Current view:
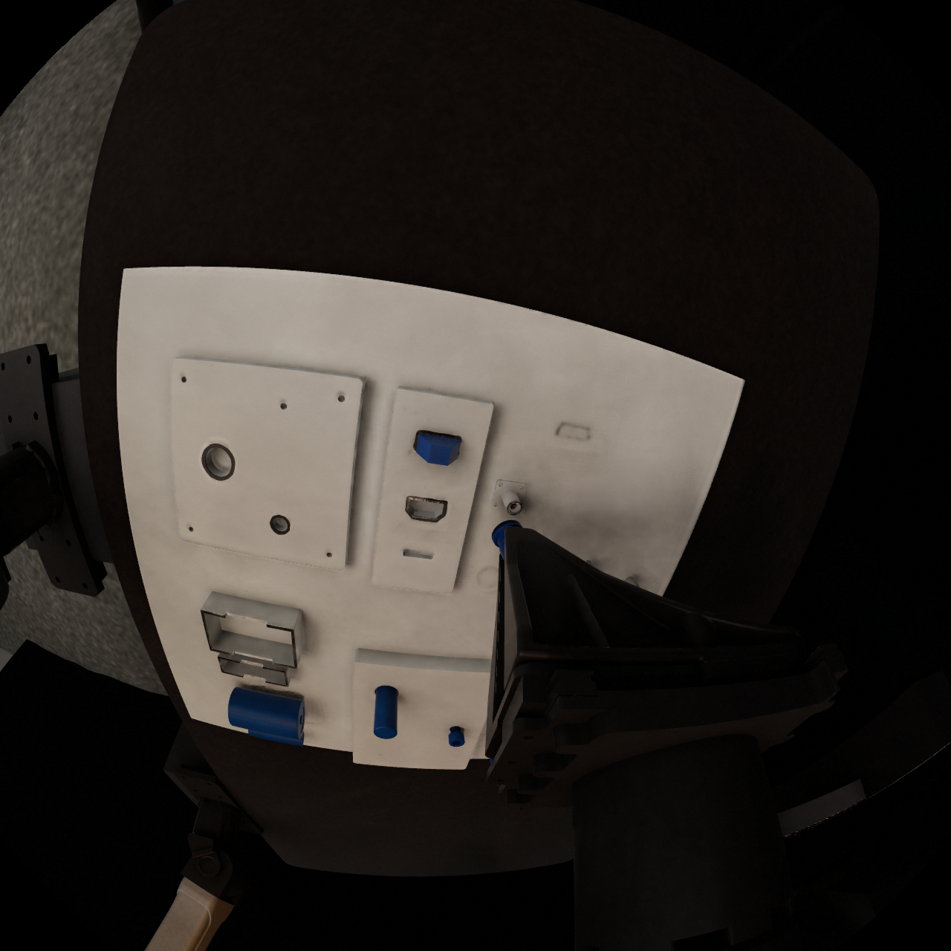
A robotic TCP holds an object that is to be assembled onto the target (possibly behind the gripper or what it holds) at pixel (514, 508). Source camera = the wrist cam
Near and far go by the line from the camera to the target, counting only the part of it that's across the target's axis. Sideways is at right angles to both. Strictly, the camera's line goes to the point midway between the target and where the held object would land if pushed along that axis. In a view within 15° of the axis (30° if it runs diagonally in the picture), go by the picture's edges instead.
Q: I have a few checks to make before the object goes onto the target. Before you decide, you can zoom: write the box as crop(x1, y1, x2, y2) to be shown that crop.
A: crop(440, 450, 540, 550)
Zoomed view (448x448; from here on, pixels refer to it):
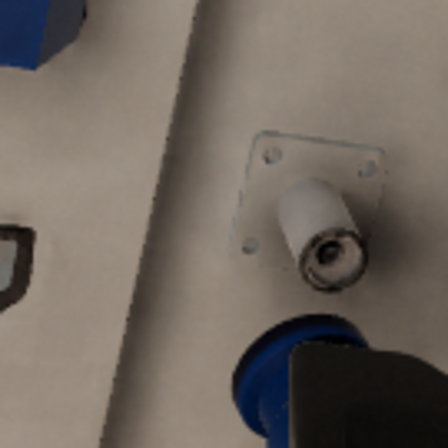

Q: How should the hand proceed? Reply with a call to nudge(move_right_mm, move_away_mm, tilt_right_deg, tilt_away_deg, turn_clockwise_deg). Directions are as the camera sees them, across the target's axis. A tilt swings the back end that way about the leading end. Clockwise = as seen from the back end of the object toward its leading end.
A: nudge(8.0, 9.9, -5, -15, 0)

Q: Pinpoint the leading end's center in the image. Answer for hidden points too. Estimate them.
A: (297, 367)

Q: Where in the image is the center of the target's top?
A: (334, 262)

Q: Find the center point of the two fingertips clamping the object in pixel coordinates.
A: (347, 408)

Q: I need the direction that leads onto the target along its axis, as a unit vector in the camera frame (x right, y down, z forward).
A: [-0.12, -0.37, 0.92]

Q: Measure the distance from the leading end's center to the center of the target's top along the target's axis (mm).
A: 34 mm
